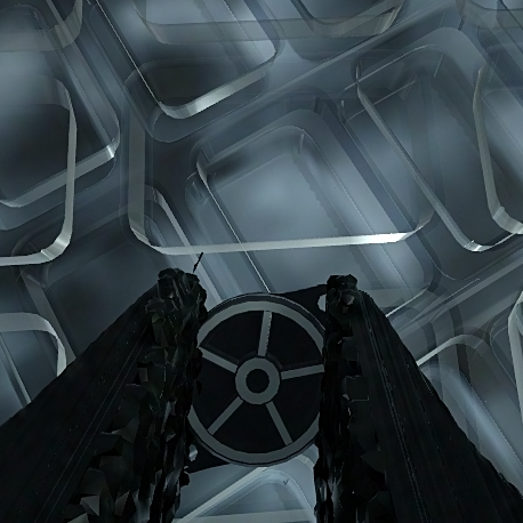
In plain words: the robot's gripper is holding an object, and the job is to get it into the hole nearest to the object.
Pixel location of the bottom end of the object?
(259, 373)
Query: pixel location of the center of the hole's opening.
(295, 401)
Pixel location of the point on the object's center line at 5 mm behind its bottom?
(258, 379)
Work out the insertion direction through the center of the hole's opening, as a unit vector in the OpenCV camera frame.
[-0.03, 0.41, 0.91]
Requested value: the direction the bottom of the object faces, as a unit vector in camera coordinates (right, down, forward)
[-0.03, 0.21, 0.98]
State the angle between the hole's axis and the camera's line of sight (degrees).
4°
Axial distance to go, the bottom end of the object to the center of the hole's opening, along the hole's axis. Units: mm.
Can't tell exactly when looking along the axis: probably 1 to 13 mm. A side view would help.
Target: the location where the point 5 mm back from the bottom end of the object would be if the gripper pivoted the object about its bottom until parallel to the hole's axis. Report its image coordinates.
(258, 369)
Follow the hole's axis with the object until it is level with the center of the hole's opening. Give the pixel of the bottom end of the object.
(259, 375)
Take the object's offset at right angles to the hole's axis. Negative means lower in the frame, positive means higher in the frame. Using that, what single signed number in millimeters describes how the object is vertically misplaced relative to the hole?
+3.0 mm
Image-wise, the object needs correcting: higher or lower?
Lower
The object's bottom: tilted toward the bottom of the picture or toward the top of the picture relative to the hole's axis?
up
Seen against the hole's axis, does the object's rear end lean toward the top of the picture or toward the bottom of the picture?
down
